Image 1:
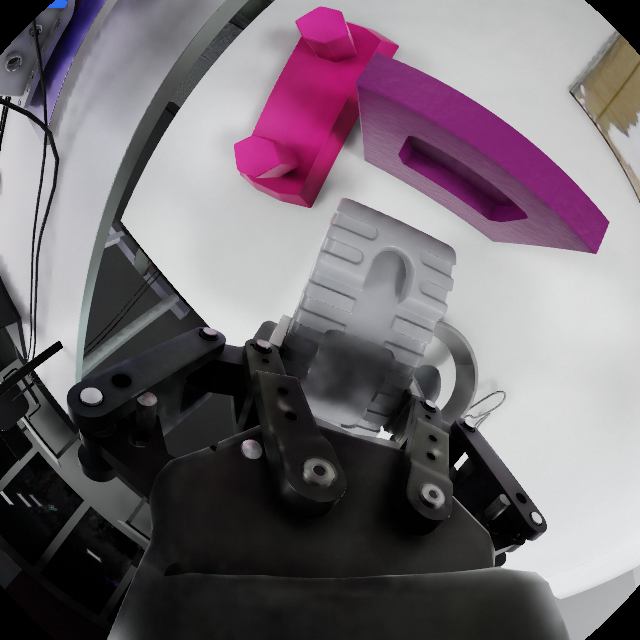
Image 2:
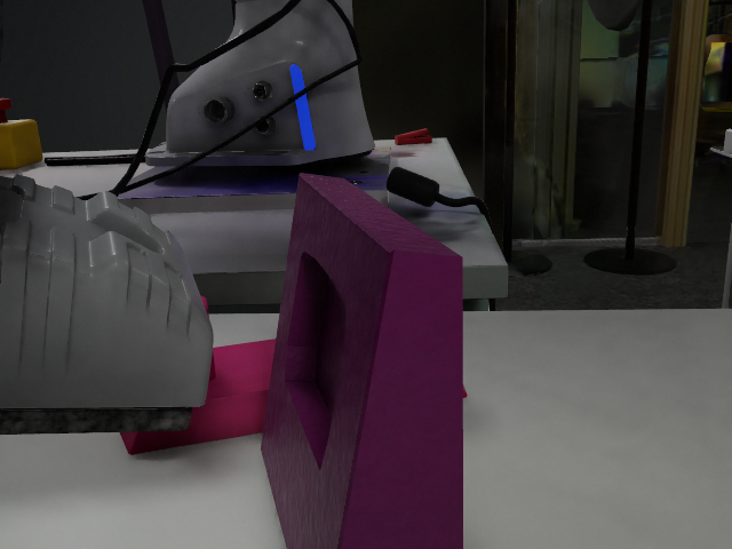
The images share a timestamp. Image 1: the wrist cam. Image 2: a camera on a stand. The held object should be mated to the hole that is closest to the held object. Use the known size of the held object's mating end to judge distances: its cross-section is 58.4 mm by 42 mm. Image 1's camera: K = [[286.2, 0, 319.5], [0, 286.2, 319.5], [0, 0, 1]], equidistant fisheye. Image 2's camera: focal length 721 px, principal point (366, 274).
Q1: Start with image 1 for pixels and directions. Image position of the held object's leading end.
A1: (398, 221)
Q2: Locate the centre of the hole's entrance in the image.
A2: (459, 183)
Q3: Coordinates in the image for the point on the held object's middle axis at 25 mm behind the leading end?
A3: (377, 270)
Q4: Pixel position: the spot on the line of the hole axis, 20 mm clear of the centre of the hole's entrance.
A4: (440, 217)
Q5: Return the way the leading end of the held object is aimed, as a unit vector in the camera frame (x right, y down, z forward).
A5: [0.37, -0.88, -0.31]
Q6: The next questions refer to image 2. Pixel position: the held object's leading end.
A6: (196, 320)
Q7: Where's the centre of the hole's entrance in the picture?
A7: (311, 346)
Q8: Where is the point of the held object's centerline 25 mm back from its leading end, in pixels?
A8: (108, 316)
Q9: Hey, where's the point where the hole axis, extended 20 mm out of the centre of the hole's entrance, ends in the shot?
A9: (242, 342)
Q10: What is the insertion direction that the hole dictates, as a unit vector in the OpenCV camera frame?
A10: [0.95, 0.08, 0.30]
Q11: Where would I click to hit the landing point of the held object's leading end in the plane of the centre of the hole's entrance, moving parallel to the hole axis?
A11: (301, 326)
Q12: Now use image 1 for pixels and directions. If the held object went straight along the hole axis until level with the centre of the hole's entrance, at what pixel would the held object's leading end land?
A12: (430, 164)
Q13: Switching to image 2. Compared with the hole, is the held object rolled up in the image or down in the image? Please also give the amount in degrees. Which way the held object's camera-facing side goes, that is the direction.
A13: 7° down
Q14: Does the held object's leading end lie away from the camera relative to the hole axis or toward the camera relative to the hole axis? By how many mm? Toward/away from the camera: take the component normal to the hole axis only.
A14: 15.0 mm away
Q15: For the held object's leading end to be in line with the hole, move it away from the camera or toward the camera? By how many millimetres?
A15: 15.0 mm toward
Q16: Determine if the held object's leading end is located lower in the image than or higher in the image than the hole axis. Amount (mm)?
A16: 5.6 mm higher
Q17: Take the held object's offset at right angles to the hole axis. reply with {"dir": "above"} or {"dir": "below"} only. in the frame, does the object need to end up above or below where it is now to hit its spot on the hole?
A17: {"dir": "below"}
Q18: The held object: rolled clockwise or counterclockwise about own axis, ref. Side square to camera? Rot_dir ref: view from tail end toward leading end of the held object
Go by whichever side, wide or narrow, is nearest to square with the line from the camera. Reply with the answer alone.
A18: Clockwise
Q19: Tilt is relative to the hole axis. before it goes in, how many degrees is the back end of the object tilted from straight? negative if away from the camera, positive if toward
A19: +7°
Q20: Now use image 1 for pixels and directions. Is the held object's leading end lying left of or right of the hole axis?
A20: Left
